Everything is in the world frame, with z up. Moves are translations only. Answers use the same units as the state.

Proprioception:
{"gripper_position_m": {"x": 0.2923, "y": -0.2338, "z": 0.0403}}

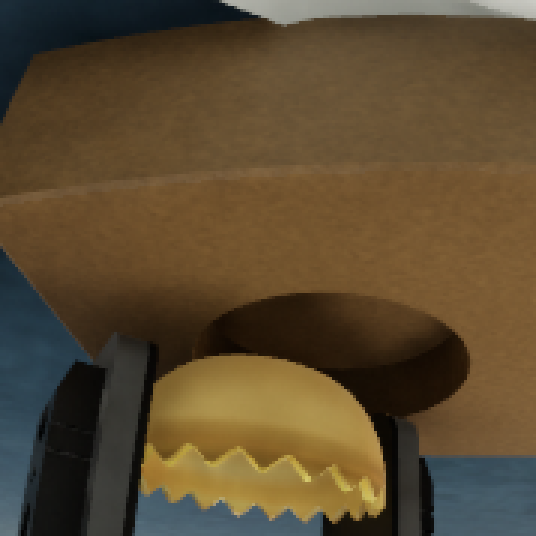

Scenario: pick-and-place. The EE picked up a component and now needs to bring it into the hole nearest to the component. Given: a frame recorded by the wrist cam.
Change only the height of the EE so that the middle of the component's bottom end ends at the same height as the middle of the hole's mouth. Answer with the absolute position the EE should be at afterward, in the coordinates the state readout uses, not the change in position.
{"x": 0.2923, "y": -0.2338, "z": 0.0382}
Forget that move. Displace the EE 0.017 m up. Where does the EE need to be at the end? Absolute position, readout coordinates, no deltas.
{"x": 0.2923, "y": -0.2338, "z": 0.0573}
